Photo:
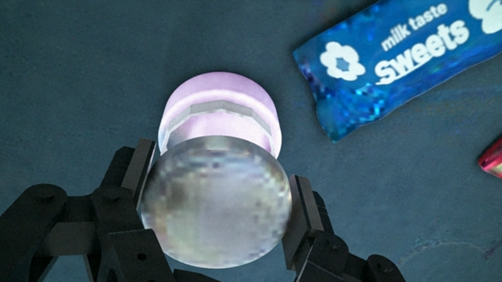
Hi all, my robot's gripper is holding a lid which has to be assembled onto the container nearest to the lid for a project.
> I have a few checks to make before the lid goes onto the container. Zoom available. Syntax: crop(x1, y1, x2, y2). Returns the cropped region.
crop(70, 32, 320, 282)
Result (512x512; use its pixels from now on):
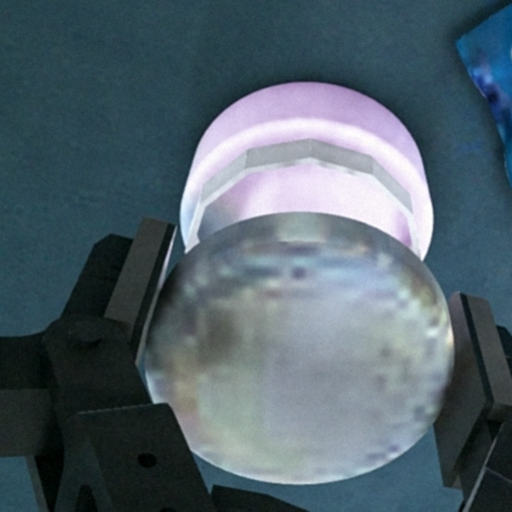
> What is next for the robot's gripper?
Tilt the lid's tail end 7° farther from the camera, pivoting on its leading end. Shift the lid 3.0 mm farther from the camera. Then slide it straight on.
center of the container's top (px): (304, 257)
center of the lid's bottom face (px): (302, 341)
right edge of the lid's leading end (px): (451, 344)
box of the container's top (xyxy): [187, 159, 420, 341]
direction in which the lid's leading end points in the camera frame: [-0.05, -0.50, 0.87]
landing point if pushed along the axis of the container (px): (305, 247)
